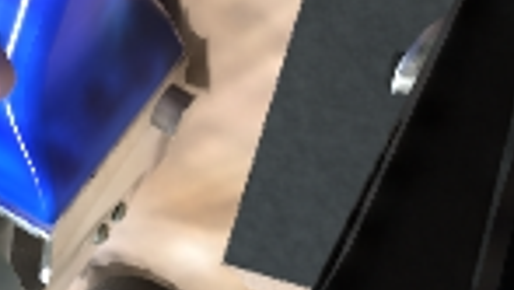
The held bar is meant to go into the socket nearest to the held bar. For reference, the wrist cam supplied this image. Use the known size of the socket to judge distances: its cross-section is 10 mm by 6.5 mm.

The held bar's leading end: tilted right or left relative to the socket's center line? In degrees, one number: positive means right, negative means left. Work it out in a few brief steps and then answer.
Leading end at (408, 85)
10 mm back along its center line: (415, 79)
If it were straight, that would be at (408, 69)
The difference has a component of 7.1 px right
At about 6.97 px/mm, that's 7.1 / 6.97 = 1.0 mm
Its back end leans asin(1.0 / 10) = 6° that way, so its leading end points left
Answer: -6
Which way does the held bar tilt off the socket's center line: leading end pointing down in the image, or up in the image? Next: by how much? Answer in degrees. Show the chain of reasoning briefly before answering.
Leading end at (408, 85)
10 mm back along its center line: (415, 79)
If it were straight, that would be at (408, 69)
The difference has a component of 9.9 px down in the image
At about 6.76 px/mm, that's 9.9 / 6.76 = 1.5 mm
Its back end leans asin(1.5 / 10) = 9° that way, so its leading end points up in the image
Answer: 9 degrees up
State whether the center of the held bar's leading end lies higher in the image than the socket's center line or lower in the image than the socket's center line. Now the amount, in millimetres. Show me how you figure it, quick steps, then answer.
Leading end at (408, 85), socket at (419, 76)
Gap along the axis ≈ 11.7 mm
Pushed straight in, it lands at (408, 102)
Its miss has a component of 26.2 px down in the image
Scale that way ≈ 6.15 px/mm
Offset = 26.2 / 6.15 = 4.3 mm
Answer: 4.3 mm lower
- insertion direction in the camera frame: [0.07, 0.26, 0.96]
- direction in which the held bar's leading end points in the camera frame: [-0.03, 0.11, 0.99]
